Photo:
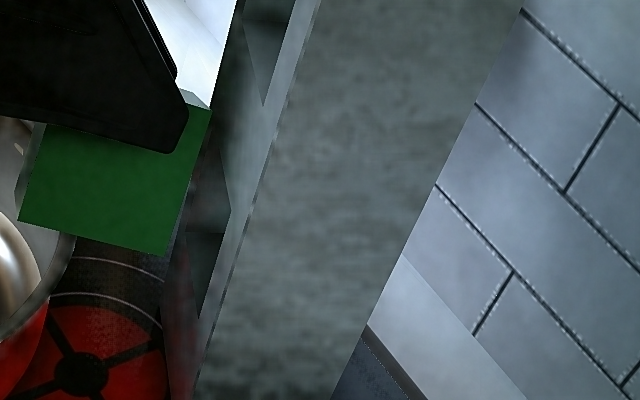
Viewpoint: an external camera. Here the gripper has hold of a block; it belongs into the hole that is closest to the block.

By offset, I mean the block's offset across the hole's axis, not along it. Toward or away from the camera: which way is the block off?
Toward the camera
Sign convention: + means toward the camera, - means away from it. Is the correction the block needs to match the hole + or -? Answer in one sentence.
The correction is -.
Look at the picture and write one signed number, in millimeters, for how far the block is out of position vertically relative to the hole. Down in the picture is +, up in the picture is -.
-12.9 mm
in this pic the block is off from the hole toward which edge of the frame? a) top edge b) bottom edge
a
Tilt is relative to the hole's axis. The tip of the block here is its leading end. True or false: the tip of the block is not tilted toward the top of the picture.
True
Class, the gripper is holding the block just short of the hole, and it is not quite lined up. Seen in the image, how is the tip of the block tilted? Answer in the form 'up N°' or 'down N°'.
down 13°
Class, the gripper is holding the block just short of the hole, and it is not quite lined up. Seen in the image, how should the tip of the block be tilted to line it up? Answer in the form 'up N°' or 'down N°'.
up 13°
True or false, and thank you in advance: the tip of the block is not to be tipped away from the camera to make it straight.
True
